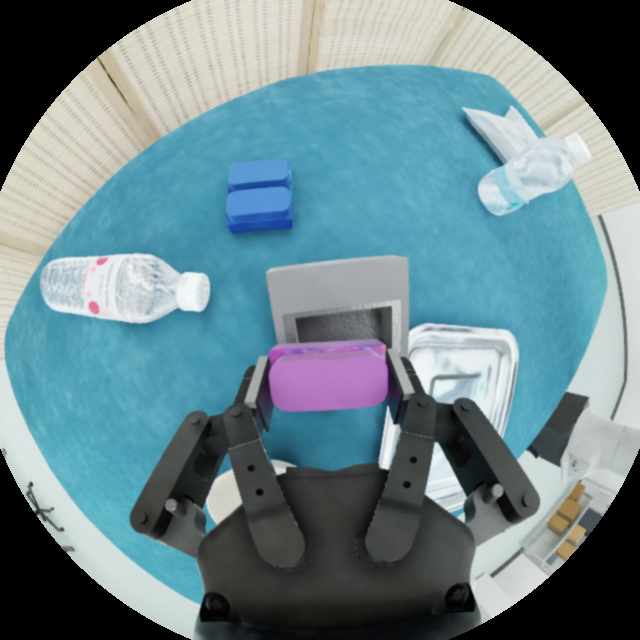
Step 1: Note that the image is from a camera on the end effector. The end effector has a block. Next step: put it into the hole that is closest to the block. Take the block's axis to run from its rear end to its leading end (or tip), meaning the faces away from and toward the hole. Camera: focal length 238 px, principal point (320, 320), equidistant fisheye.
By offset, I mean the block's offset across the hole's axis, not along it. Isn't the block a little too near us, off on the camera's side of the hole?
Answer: No

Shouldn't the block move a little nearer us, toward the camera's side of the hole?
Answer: Yes

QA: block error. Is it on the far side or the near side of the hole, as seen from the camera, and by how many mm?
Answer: Far side, 9.2 mm

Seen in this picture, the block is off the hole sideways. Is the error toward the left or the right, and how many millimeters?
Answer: Toward the left, 16.6 mm

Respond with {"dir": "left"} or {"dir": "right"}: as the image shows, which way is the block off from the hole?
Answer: {"dir": "left"}

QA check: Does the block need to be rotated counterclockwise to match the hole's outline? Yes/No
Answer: Yes

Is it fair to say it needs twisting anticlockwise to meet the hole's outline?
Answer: Yes

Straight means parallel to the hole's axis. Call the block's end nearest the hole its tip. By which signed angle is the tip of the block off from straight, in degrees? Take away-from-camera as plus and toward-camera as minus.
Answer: +16°
